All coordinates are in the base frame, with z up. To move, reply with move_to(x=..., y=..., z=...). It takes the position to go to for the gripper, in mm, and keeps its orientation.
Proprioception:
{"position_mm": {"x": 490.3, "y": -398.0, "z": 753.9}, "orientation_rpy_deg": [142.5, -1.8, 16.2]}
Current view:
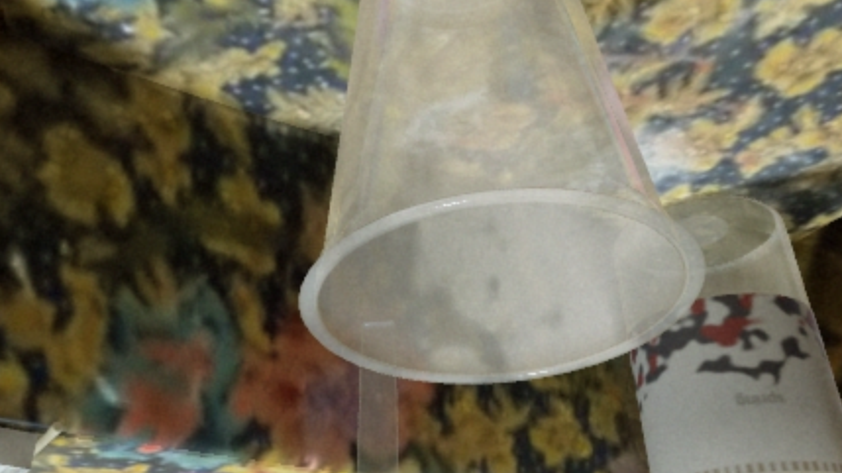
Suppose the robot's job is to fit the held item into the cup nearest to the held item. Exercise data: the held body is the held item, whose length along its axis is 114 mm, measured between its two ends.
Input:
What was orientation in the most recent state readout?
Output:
[142.5, -1.8, 16.2]
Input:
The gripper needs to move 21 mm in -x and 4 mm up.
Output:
move_to(x=469.3, y=-398.0, z=757.9)
